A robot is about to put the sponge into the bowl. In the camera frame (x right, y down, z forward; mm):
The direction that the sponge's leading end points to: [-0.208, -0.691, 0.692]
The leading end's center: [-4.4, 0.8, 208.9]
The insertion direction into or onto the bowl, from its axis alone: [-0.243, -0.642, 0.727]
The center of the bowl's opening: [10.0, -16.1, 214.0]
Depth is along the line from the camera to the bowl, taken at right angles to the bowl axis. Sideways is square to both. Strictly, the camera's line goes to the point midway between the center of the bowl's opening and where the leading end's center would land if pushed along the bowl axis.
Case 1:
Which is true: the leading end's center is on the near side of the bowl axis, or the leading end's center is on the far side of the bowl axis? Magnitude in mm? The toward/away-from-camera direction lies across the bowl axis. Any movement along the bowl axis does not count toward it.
Far side, 3.6 mm

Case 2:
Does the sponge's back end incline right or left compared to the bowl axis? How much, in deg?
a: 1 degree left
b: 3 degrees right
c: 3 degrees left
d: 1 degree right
c

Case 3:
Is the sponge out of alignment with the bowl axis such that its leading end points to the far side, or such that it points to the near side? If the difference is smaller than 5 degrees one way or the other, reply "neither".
neither

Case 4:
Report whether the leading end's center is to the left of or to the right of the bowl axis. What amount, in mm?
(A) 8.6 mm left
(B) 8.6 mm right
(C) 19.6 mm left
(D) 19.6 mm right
C
